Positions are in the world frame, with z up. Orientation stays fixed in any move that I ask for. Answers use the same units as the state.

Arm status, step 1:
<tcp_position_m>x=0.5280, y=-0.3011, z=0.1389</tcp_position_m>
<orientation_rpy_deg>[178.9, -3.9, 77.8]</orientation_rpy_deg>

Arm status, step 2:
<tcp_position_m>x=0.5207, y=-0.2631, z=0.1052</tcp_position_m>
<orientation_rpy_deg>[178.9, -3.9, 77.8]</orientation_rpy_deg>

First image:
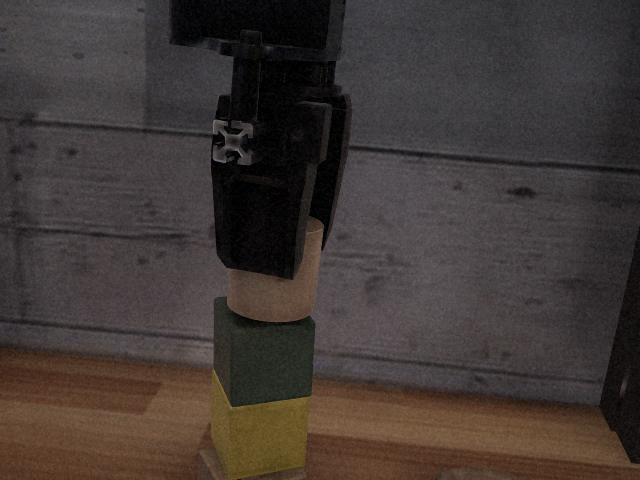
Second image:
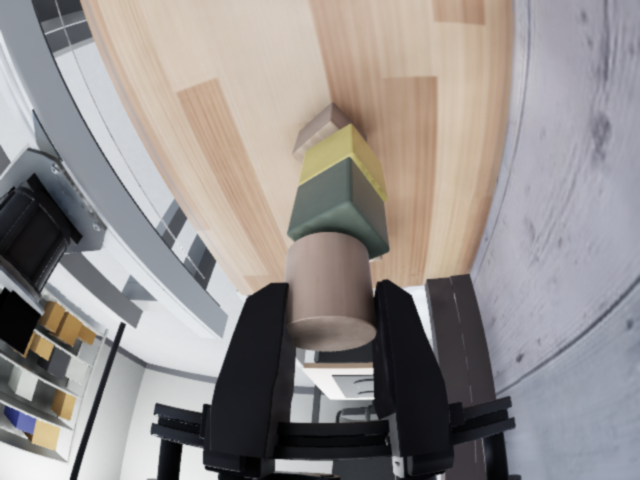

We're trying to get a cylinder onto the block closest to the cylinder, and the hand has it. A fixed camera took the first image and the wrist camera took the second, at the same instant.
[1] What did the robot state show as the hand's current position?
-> x=0.5207, y=-0.2631, z=0.1052
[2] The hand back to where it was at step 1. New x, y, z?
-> x=0.5280, y=-0.3011, z=0.1389
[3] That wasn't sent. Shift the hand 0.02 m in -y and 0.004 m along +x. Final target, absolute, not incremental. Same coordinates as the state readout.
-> x=0.5247, y=-0.2831, z=0.1052
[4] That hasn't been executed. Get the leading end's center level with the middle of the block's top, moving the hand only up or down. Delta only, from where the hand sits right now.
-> x=0.0000, y=0.0000, z=-0.0036
